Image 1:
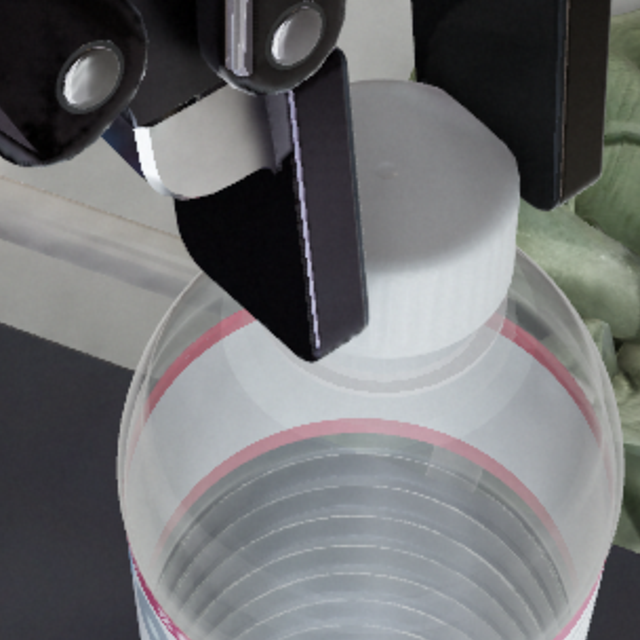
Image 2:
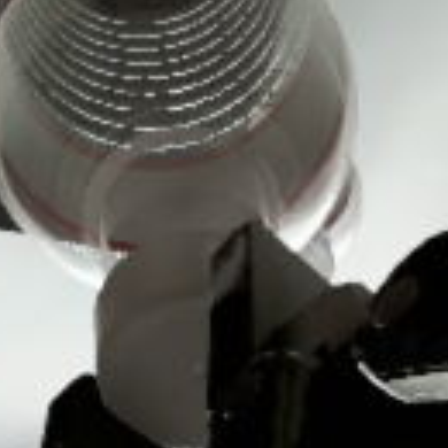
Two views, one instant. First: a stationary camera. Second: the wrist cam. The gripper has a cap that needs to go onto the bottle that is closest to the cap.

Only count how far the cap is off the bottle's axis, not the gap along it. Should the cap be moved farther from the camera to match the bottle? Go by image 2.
No
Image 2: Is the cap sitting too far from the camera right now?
Yes
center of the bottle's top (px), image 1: [381, 284]
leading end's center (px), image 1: [383, 251]
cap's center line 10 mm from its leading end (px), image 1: [386, 188]
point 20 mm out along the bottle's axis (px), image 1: [387, 168]
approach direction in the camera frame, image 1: [-0.04, 0.65, 0.76]
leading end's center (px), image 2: [194, 318]
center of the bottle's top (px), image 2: [183, 219]
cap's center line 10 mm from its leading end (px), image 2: [199, 361]
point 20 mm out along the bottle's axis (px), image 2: [192, 294]
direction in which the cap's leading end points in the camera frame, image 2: [-0.05, -0.50, 0.87]
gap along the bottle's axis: 14.9 mm
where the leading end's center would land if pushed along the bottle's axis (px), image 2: [187, 261]
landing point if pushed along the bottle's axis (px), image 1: [379, 335]
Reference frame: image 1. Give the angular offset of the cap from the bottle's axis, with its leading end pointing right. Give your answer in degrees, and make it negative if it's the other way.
0
